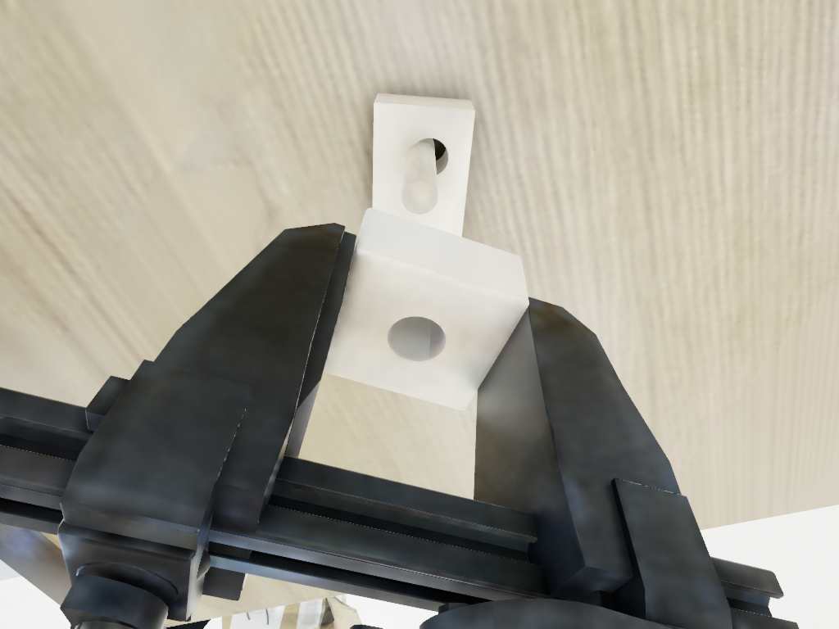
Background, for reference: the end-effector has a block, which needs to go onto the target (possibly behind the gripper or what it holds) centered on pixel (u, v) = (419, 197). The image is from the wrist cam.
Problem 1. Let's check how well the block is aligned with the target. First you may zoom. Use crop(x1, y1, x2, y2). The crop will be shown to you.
crop(260, 100, 580, 420)
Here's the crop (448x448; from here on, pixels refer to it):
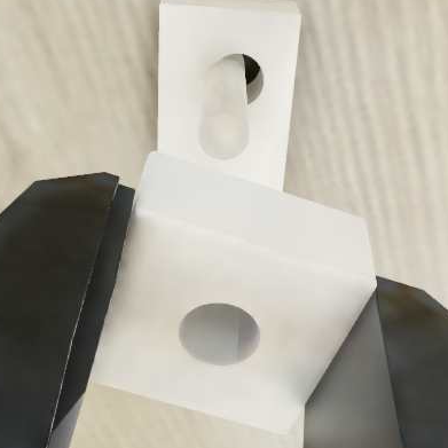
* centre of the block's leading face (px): (226, 267)
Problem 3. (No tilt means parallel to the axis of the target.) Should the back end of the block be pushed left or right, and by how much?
Right, 2.9°
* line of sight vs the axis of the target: 20.0°
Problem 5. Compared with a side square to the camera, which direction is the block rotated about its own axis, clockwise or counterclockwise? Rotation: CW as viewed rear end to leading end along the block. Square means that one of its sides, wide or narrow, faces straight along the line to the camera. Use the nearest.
clockwise
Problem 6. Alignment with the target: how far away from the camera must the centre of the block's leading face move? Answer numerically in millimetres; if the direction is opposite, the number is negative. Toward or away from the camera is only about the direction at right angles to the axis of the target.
-7.1
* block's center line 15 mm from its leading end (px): (220, 336)
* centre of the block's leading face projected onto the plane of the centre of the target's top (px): (226, 174)
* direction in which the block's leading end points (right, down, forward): [0.06, -0.62, 0.78]
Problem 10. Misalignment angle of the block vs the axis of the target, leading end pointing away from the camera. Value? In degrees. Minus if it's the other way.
-5.6
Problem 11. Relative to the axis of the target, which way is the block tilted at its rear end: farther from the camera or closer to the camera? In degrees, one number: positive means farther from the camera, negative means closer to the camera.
5.6
